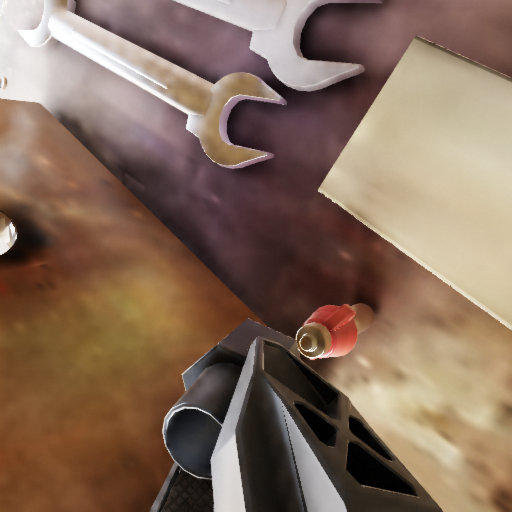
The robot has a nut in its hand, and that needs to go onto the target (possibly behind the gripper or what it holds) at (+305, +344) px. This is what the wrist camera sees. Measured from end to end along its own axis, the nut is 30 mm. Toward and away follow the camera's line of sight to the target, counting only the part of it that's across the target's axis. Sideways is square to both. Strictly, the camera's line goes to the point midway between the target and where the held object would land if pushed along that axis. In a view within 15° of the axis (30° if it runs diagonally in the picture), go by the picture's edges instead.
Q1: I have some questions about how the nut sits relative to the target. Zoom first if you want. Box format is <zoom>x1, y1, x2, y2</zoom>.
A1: <zoom>130, 220, 390, 480</zoom>
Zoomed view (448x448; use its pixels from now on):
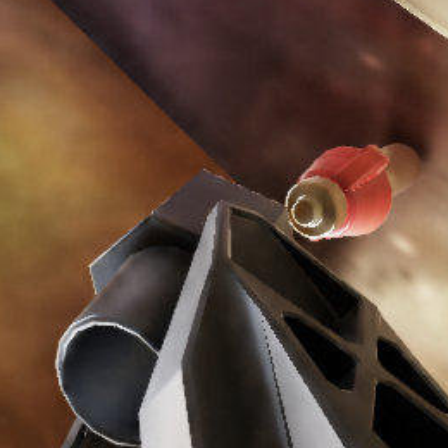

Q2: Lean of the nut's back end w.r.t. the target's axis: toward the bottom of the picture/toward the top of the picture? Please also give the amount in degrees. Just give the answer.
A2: 13° down

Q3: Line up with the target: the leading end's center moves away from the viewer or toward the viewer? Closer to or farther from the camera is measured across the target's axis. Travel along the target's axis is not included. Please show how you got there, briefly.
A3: Leading end at (223, 253), target at (302, 213)
Gap along the axis ≈ 31.8 mm
Pushed straight on, it lands at (320, 204)
Its miss has a component of 19.7 px toward the viewer
Scale that way ≈ 4.88 px/mm
Offset = 19.7 / 4.88 = 4.0 mm
Answer: away

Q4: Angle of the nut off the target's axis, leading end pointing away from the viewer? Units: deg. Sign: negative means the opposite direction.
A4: 5

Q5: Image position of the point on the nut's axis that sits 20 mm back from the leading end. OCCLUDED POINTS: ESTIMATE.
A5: (159, 330)

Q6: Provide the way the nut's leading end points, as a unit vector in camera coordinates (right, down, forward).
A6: [0.37, -0.19, 0.91]

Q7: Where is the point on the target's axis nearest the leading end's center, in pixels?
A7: (203, 263)
